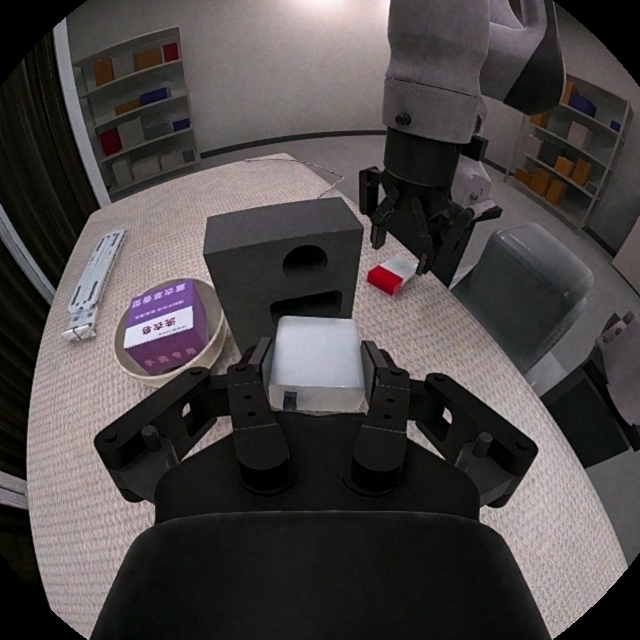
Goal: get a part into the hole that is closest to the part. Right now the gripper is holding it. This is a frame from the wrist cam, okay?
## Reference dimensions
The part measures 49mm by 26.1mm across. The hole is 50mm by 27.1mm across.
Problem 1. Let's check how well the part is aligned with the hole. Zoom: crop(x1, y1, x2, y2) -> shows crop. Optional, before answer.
crop(230, 220, 460, 450)
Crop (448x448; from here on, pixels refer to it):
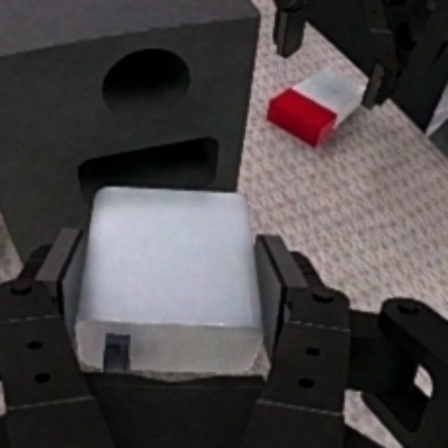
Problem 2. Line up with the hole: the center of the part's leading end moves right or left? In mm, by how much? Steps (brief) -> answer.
Leading end at (170, 218), hole at (150, 174)
Gap along the axis ≈ 21.0 mm
Pushed straight in, it lands at (155, 171)
Its miss has a component of 5.9 px right
Scale that way ≈ 2.85 px/mm
Offset = 5.9 / 2.85 = 2.1 mm
=> 2.1 mm left
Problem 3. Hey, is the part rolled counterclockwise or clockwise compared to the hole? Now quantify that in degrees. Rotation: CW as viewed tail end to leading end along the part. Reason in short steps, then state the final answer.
Across its leading end, its midline runs from (95, 214) to (244, 221)
Matched to the hole, that would run from (96, 218) to (245, 217)
So it's rolled about 4° clockwise
=> 4° clockwise
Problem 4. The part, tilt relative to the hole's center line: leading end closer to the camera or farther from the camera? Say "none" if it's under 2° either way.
farther
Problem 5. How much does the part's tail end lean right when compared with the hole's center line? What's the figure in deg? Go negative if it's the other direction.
-13
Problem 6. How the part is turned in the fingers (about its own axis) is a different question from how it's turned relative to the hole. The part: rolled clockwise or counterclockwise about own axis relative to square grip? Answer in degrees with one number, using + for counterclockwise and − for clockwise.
-2
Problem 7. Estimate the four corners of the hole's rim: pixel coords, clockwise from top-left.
(74, 161), (220, 134), (215, 185), (84, 211)
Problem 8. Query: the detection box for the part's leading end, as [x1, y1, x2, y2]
[94, 184, 250, 247]
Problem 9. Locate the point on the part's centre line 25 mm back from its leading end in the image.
(169, 278)
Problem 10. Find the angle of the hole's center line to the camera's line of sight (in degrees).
50
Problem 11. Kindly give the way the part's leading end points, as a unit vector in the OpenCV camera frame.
[0.01, -0.69, 0.73]
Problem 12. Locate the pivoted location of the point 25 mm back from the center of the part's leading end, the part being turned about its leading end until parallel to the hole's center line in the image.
(191, 282)
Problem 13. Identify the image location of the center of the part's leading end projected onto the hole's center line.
(164, 221)
